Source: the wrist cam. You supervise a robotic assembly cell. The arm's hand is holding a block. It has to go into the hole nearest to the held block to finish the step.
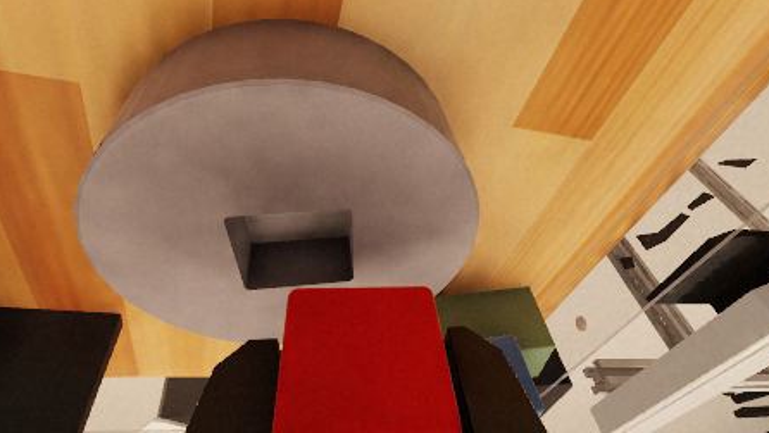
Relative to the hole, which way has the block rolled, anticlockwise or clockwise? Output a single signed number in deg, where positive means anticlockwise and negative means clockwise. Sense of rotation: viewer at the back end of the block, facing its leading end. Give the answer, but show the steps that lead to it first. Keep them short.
Across its leading end, its midline runs from (293, 325) to (423, 321)
Matched to the hole, that would run from (293, 326) to (423, 320)
So it's rolled about 2° clockwise
So: -2
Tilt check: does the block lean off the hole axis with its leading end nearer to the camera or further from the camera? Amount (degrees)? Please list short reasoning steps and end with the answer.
If it were straight, the block would be seen about 60° from end-on
It's seen about 59° from end-on
Its back end leans 60 - 59 = 1° nearer to the camera, so its leading end points further from the camera
So: 1° further
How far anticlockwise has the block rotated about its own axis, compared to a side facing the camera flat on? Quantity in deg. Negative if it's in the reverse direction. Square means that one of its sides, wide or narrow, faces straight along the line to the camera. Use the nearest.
-3
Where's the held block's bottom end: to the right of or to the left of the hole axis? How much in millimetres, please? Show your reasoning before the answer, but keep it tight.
Leading end at (359, 323), hole at (294, 252)
Gap along the axis ≈ 22.9 mm
Pushed straight in, it lands at (351, 245)
Its miss has a component of 56.9 px to the right
Scale that way ≈ 3.79 px/mm
Offset = 56.9 / 3.79 = 15.0 mm
So: 15.0 mm right
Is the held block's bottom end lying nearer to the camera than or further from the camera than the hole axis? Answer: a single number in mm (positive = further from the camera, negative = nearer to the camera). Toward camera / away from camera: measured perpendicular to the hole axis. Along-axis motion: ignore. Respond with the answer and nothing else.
-1.4
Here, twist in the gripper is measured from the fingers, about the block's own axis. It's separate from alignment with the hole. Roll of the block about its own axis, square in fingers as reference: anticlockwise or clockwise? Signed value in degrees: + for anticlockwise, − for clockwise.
-2
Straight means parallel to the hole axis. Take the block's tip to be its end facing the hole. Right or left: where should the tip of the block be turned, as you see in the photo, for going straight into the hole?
left
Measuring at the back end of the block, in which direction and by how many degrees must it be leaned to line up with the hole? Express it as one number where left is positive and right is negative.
-4°
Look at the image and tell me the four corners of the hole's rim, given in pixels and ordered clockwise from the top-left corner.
(222, 217), (352, 208), (353, 281), (245, 290)
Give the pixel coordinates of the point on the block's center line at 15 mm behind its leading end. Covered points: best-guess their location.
(361, 390)
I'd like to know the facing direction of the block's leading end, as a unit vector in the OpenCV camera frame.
[-0.07, -0.65, 0.76]
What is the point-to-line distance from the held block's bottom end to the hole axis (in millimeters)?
15.1
